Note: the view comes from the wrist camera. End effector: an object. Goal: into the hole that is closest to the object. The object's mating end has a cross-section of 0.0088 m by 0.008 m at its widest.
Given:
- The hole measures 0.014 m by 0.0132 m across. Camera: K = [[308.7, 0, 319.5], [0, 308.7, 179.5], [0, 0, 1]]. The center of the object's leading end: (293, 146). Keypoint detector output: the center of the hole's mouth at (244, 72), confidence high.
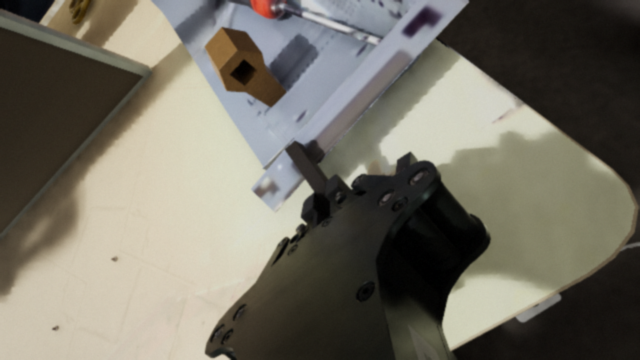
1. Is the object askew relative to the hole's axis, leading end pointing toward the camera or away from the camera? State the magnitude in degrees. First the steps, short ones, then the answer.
If it were straight, the object would be seen about 54° from end-on
It's seen about 63° from end-on
Its back end leans 63 - 54 = 9° away from the camera, so its leading end points toward the camera
So: toward, 9°

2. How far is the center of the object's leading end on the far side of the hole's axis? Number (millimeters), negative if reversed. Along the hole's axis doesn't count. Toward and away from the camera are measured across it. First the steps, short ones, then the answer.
Leading end at (293, 146), hole at (244, 72)
Gap along the axis ≈ 65.7 mm
Pushed straight in, it lands at (247, 76)
Its miss has a component of 4.8 px away from the camera
Scale that way ≈ 1.32 px/mm
Offset = 4.8 / 1.32 = 3.6 mm
So: +3.6

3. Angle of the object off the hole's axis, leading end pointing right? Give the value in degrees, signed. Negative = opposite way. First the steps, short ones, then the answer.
Leading end at (293, 146)
20 mm back along its center line: (313, 175)
If it were straight, that would be at (311, 173)
The difference has a component of 0.6 px right
At about 1.95 px/mm, that's 0.6 / 1.95 = 0.3 mm
Its back end leans asin(0.3 / 20) = 1° that way, so its leading end points left
So: -1

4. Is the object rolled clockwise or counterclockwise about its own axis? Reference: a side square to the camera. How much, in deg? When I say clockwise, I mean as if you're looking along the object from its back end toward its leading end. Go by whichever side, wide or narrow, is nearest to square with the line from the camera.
counterclockwise, 16°
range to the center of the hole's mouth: 21.1 cm
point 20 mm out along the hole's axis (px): (256, 91)
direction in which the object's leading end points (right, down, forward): [-0.54, -0.78, 0.32]
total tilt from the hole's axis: 9°
